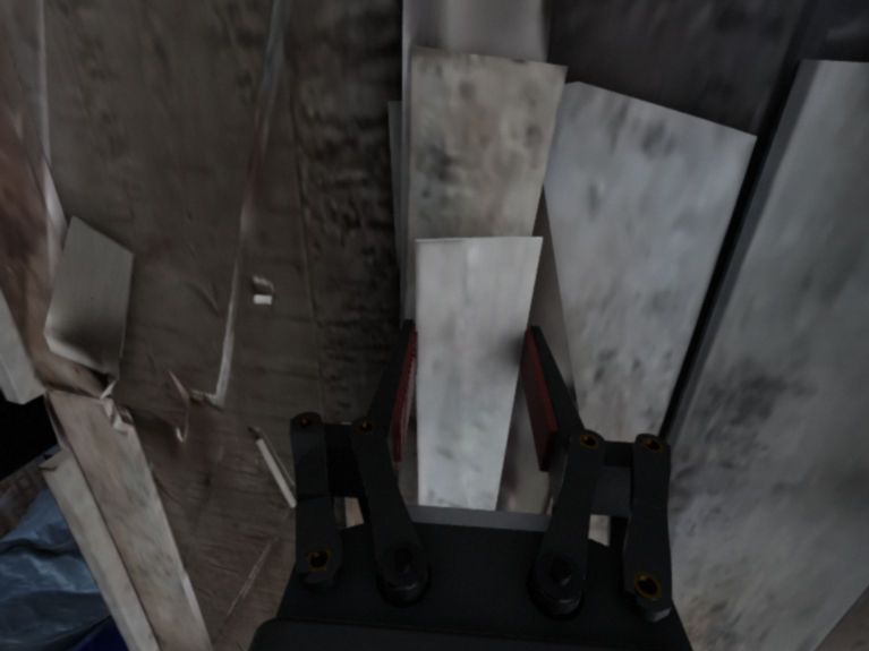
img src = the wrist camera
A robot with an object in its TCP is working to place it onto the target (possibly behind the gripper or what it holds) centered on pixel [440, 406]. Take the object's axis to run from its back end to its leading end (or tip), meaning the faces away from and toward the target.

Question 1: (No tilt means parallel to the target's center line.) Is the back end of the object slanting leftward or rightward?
It slants rightward.
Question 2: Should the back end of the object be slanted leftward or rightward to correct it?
It should be slanted leftward.
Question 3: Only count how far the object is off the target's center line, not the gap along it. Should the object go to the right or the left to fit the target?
It should go to the left.
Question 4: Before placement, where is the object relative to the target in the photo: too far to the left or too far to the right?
It's too far to the right.
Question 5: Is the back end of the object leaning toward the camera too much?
No
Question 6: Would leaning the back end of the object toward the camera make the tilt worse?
No
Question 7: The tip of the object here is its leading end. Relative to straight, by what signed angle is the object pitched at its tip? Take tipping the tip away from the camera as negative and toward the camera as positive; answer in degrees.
+2°
